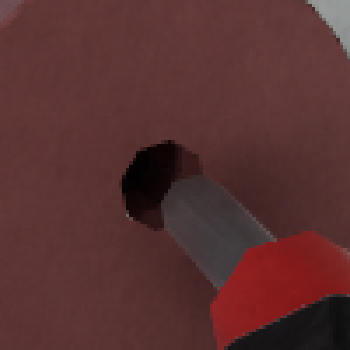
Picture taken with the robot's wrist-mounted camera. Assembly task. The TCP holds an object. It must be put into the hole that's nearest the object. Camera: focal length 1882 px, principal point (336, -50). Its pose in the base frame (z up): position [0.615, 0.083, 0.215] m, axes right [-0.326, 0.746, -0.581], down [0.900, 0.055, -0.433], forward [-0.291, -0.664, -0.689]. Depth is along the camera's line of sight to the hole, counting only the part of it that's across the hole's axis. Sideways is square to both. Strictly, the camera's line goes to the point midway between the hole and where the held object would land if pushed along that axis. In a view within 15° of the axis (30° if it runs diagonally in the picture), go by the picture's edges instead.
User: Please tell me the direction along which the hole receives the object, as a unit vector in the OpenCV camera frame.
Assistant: [-0.45, -0.10, 0.89]

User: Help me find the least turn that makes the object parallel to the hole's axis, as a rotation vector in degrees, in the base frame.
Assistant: [-3, -2, 7]

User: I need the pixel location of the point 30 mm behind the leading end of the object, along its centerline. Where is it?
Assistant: (270, 289)

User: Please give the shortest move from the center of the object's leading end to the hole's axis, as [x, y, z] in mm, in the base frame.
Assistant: [0.3, 0.1, -0.5]

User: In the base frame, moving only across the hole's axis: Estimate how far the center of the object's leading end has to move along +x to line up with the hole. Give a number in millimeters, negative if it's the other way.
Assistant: 0

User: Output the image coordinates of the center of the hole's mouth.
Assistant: (163, 185)

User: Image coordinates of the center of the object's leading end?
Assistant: (181, 193)

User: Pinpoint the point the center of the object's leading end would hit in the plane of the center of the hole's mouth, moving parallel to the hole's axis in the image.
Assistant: (161, 181)

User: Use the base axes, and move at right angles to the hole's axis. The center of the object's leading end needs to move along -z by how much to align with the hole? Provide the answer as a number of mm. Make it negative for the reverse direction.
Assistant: 0

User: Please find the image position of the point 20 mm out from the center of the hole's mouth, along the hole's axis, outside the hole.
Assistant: (235, 226)

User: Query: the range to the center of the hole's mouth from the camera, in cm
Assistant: 21.4 cm

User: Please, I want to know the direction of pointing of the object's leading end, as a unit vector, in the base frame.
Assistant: [-0.32, -0.88, -0.34]

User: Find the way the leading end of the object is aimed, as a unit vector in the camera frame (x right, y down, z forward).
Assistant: [-0.36, -0.19, 0.92]

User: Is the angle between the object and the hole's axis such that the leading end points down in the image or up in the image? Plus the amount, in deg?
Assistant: up, 7°

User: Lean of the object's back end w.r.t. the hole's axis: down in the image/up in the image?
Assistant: down

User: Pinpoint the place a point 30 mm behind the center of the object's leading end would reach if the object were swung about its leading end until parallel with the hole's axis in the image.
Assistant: (300, 260)
